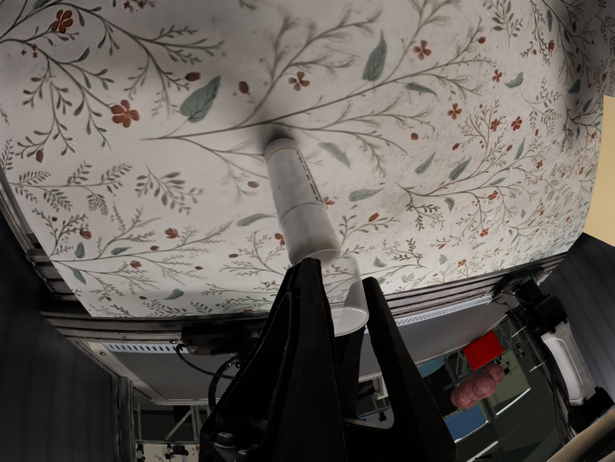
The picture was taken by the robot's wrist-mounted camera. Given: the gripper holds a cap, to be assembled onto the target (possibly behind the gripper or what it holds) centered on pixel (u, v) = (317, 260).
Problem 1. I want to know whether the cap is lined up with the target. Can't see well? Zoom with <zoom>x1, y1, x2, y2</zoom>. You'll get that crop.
<zoom>270, 210, 400, 340</zoom>
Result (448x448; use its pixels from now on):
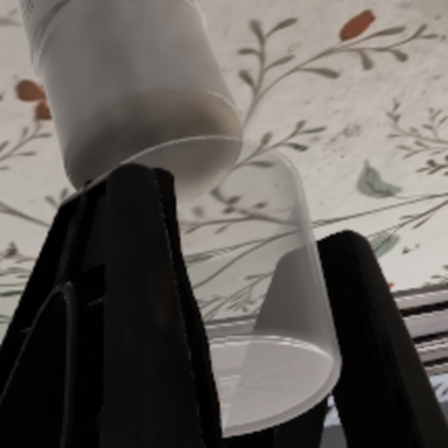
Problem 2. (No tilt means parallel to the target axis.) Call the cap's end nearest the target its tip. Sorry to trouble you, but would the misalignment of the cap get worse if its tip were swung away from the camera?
Yes
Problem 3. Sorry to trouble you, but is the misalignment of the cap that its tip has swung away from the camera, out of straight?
Yes
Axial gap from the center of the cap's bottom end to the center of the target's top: 6 mm
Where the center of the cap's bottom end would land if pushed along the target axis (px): x=184, y=169
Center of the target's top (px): x=163, y=173
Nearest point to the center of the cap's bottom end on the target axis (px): x=175, y=211
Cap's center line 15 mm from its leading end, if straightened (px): x=233, y=310
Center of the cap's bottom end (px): x=197, y=206
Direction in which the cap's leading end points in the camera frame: [-0.08, -0.70, 0.71]
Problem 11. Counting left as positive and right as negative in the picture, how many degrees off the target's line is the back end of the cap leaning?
8.3°
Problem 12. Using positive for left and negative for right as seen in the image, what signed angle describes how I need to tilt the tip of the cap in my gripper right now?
8.3°
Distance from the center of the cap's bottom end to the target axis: 3 mm
